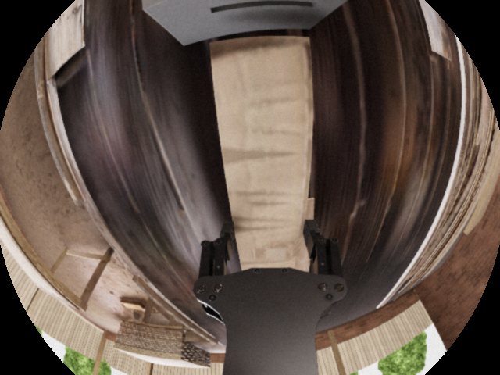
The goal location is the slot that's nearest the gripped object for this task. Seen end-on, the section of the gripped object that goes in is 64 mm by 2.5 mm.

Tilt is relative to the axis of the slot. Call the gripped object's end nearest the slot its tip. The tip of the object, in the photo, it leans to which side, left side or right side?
right
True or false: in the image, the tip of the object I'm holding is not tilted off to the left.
True
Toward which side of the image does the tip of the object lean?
Right
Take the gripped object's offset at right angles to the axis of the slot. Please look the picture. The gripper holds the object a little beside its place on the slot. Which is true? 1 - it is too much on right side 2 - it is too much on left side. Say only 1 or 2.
2
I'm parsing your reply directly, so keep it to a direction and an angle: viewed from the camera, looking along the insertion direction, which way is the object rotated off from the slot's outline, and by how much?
counterclockwise 8°
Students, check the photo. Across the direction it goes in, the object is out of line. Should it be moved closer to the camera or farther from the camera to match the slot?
Closer
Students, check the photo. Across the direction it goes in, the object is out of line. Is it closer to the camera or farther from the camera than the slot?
Farther
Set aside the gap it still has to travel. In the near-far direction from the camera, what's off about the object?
It's too far from the camera.
